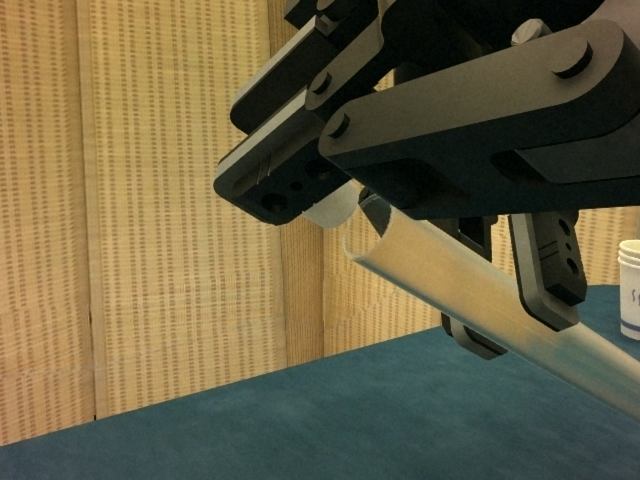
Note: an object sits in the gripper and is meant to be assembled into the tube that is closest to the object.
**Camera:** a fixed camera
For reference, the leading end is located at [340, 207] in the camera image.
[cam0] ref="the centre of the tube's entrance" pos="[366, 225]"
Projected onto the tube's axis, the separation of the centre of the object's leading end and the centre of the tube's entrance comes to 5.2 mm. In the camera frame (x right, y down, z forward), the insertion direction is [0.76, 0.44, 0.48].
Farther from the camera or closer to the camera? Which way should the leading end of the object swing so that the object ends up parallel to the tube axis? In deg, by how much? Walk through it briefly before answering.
Leading end at [340, 207]
10 mm back along its center line: [316, 188]
If it were straight, that would be at [313, 191]
The difference has a component of 1.0 px closer to the camera
At about 1.56 px/mm, that's 1.0 / 1.56 = 0.6 mm
Its rear end leans asin(0.6 / 10) = 3° that way, so its leading end points farther from the camera
Answer: 3° closer
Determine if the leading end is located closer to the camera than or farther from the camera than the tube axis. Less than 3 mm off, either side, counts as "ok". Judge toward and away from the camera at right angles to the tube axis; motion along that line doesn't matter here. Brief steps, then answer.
Leading end at [340, 207], tube at [366, 225]
Gap along the axis ≈ 5.2 mm
Pushed straight in, it lands at [353, 215]
Its miss has a component of 15.8 px farther from the camera
Scale that way ≈ 1.79 px/mm
Offset = 15.8 / 1.79 = 8.8 mm
Answer: farther
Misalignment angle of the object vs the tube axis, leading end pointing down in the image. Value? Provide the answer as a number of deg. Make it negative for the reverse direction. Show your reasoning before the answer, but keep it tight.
Leading end at [340, 207]
10 mm back along its center line: [316, 188]
If it were straight, that would be at [313, 191]
The difference has a component of 3.6 px up in the image
At about 3.57 px/mm, that's 3.6 / 3.57 = 1.0 mm
Its rear end leans asin(1.0 / 10) = 6° that way, so its leading end points down in the image
Answer: 6
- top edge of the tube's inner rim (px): [383, 197]
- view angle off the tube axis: 59°
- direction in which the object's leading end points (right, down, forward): [0.68, 0.50, 0.54]
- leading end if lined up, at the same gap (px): [352, 217]
